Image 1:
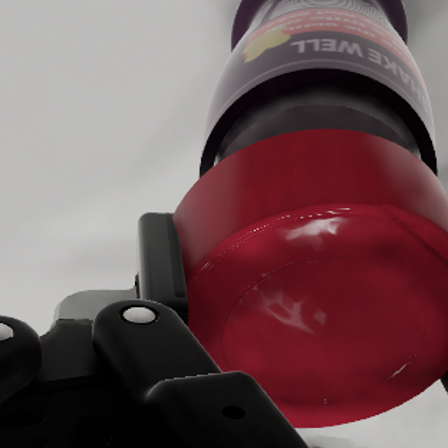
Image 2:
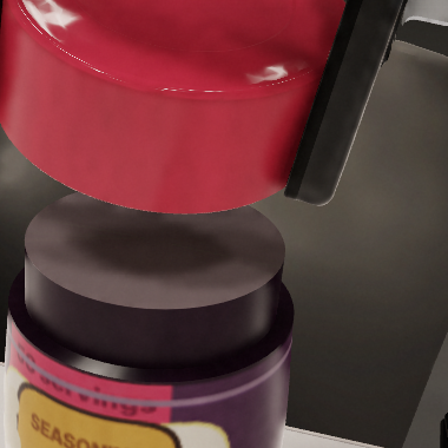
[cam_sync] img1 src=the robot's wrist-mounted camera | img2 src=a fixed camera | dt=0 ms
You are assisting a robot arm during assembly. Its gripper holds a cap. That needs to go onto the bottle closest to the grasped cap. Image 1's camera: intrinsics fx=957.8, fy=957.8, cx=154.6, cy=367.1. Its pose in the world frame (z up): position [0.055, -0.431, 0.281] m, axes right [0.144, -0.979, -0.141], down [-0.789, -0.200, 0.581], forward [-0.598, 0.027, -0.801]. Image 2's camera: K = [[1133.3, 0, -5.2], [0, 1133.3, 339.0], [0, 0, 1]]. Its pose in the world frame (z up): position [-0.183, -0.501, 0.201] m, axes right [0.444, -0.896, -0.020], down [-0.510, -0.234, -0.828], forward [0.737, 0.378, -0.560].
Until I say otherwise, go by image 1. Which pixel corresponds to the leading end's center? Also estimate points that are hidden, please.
[306, 250]
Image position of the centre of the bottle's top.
[315, 209]
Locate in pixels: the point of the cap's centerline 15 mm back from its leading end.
[317, 309]
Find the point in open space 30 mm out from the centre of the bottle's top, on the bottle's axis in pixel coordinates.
[313, 290]
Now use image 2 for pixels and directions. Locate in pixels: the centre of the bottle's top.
[153, 239]
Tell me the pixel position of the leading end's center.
[154, 109]
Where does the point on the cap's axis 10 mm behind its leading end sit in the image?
[166, 54]
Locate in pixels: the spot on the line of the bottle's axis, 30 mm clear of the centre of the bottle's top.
[165, 62]
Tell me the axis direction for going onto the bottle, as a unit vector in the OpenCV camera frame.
[0.02, 0.83, 0.56]
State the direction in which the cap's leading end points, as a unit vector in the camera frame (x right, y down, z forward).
[-0.07, 0.68, 0.73]
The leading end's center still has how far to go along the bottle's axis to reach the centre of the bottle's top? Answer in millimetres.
21.2 mm
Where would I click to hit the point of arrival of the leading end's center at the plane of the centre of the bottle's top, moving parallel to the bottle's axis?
[146, 230]
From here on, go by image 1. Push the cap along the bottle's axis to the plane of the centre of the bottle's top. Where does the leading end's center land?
[308, 196]
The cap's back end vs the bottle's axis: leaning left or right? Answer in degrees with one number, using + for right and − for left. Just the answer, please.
+8
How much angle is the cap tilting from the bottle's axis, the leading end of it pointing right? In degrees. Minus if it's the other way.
-8
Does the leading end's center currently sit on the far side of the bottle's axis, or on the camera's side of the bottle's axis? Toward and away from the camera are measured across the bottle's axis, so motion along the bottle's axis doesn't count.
camera's side
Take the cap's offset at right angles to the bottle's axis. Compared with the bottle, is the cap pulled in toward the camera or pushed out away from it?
Pulled in
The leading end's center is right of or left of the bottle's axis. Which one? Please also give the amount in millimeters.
1.4 mm left
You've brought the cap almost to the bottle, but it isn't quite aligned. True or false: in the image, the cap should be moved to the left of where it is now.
False
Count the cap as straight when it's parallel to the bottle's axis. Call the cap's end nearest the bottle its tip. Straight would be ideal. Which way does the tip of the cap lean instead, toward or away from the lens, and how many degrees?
Toward the lens, 12°
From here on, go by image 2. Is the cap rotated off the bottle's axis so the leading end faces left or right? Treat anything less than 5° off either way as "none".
left
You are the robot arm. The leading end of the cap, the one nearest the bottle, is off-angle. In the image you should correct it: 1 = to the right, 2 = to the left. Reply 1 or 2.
1
